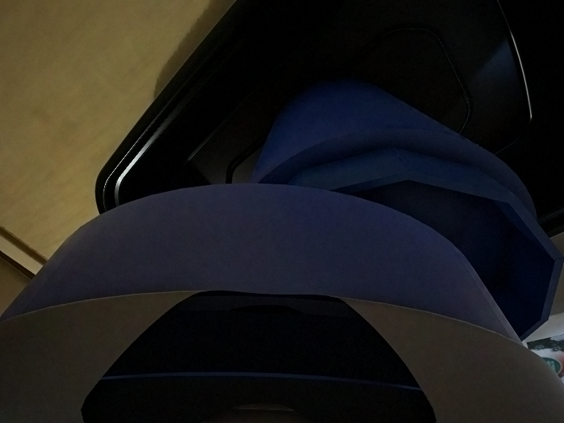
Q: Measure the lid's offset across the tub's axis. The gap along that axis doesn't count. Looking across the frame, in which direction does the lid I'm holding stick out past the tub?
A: To the left.
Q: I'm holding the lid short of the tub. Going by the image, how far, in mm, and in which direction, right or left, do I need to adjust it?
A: 22.9 mm, right
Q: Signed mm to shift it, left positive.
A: -22.9 mm
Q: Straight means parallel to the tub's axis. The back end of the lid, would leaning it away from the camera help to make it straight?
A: No
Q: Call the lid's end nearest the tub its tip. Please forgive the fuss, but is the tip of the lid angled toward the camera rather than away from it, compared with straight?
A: Yes
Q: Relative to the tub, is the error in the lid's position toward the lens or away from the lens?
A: Toward the lens
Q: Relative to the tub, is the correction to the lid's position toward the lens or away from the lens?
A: Away from the lens
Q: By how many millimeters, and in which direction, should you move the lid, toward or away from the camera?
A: 4.2 mm away from the camera
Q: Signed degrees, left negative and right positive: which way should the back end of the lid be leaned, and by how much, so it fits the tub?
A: -2°
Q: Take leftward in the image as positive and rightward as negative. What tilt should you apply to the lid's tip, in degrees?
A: -2°
